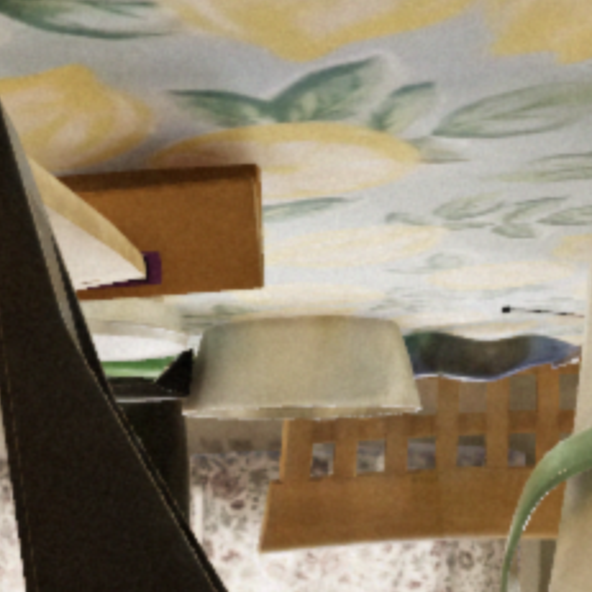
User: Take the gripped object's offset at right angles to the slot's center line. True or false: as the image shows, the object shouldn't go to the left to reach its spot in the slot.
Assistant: False
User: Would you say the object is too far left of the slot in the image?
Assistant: No
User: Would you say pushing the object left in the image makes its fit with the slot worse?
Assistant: No
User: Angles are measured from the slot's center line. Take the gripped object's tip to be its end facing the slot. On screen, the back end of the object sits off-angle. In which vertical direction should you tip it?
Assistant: Down
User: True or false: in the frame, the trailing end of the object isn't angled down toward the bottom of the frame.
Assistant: True
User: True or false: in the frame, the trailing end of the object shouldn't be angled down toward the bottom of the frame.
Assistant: False
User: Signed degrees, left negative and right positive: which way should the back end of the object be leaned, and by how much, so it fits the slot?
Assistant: -2°
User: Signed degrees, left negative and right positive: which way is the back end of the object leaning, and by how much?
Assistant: +2°
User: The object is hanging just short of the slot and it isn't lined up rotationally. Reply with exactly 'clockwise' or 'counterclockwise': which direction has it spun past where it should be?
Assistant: counterclockwise
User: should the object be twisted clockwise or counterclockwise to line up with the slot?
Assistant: clockwise
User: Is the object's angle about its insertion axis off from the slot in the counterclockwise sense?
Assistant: Yes.
